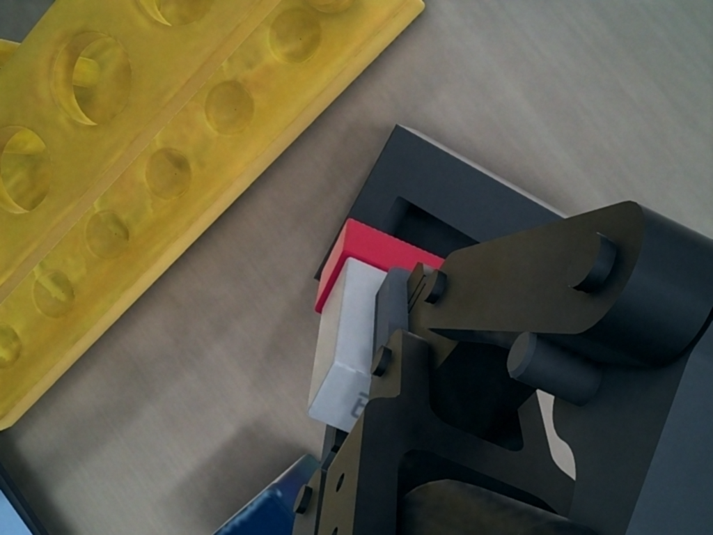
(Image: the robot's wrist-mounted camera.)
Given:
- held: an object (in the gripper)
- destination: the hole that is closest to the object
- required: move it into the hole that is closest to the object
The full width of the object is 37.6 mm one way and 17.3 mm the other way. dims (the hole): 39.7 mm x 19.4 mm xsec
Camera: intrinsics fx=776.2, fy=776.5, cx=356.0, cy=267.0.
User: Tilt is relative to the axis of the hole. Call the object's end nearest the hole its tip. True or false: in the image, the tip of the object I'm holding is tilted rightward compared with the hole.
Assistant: False

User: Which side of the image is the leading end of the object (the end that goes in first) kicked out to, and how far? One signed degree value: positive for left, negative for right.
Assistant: 13°

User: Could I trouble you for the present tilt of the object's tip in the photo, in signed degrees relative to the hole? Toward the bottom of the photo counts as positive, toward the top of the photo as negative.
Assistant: -18°

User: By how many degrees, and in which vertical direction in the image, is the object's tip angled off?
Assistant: 18° up

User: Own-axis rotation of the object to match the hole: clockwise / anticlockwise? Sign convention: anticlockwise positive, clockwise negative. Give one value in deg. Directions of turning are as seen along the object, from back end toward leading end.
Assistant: -2

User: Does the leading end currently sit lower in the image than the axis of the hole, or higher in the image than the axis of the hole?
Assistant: lower

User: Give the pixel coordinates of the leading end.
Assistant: (401,274)

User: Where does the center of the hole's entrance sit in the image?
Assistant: (440,258)

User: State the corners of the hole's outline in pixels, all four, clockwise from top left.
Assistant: (398,194), (518,265), (483,323), (366,252)

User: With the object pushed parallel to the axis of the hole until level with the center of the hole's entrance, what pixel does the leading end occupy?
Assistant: (422,264)
